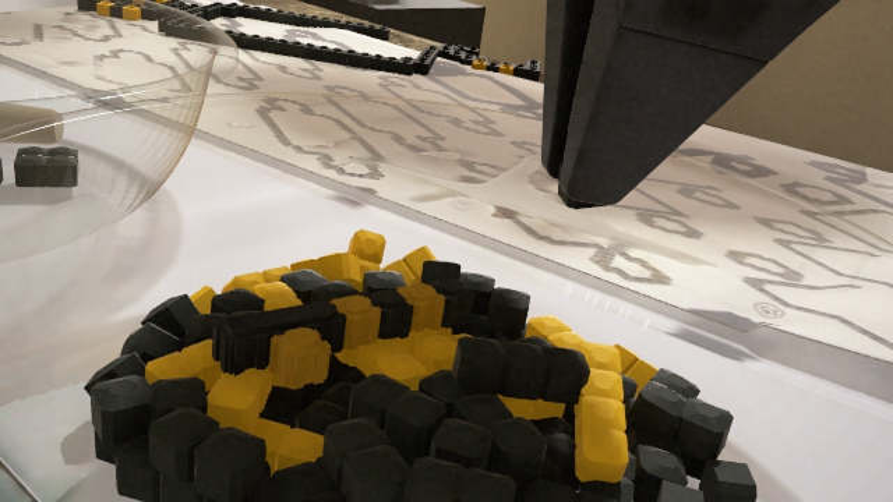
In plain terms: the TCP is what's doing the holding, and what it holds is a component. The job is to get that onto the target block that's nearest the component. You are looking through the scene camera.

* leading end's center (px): (583, 198)
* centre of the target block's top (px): (570, 337)
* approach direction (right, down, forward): [-0.13, 0.90, 0.41]
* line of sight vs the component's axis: 65°
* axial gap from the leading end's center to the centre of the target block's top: 28.4 mm
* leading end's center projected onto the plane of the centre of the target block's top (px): (555, 327)

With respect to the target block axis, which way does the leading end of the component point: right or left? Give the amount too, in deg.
8° right

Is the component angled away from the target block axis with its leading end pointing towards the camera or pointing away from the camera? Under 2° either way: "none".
away

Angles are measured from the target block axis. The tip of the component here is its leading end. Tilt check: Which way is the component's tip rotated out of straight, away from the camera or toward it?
The tip is rotated 7° away from the camera.

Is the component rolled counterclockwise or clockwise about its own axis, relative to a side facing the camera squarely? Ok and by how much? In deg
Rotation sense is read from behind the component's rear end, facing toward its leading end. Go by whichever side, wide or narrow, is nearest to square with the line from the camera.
20° counterclockwise

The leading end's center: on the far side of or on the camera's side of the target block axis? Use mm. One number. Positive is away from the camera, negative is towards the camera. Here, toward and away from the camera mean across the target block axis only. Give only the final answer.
2.9

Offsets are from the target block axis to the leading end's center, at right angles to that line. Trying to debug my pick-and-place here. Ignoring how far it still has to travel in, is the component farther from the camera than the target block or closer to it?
Farther
